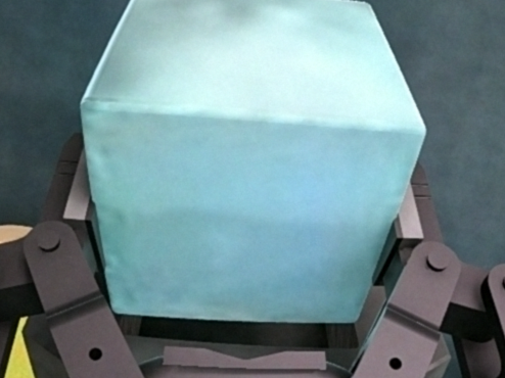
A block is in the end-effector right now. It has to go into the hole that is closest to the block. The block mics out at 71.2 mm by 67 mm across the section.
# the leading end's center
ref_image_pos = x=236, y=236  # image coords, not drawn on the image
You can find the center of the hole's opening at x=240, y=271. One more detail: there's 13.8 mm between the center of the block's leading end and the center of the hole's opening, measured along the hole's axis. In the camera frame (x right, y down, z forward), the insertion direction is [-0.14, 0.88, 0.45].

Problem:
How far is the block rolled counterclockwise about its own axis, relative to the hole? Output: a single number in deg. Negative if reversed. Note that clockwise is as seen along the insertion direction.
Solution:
1
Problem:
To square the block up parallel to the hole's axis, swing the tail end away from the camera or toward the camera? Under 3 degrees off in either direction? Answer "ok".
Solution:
away
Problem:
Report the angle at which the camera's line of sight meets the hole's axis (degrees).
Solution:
50
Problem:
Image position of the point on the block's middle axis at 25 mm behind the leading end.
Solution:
x=241, y=179
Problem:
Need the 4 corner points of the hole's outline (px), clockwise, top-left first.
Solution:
x=150, y=207, x=331, y=222, x=359, y=348, x=117, y=334
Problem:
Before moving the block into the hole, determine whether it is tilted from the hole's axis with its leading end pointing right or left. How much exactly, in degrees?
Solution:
0 degrees
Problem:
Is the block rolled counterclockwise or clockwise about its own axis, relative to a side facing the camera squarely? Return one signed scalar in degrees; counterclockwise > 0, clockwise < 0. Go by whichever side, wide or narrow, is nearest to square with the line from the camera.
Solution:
3
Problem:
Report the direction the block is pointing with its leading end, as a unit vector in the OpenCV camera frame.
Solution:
[-0.15, 0.78, 0.61]
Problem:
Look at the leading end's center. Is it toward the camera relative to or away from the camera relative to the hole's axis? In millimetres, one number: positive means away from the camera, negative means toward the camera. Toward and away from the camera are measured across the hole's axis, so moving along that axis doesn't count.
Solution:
1
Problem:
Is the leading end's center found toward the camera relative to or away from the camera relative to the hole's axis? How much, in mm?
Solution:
1 mm away
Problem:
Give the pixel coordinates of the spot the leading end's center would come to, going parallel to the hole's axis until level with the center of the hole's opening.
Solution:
x=233, y=269
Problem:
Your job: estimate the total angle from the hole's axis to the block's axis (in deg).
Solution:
11
